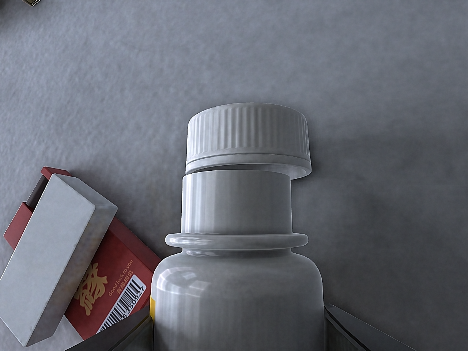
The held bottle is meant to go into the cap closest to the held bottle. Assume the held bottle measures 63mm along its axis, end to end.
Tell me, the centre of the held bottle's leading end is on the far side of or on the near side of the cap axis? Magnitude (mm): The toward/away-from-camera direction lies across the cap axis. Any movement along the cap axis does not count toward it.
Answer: near side, 8 mm
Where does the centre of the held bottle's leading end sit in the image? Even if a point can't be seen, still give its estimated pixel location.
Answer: (236, 179)
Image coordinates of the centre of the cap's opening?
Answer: (248, 175)
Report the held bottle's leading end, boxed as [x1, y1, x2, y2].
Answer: [182, 169, 289, 186]
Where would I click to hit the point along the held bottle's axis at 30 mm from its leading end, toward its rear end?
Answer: (236, 316)
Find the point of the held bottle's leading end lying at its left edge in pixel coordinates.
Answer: (183, 179)
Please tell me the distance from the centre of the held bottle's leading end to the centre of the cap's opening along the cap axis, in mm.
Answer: 2 mm
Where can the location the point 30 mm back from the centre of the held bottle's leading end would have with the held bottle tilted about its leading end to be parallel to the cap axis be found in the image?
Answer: (238, 316)
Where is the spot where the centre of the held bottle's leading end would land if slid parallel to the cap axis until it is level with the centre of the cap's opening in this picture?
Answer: (236, 169)
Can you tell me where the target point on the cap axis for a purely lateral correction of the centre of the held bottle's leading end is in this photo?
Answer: (248, 184)
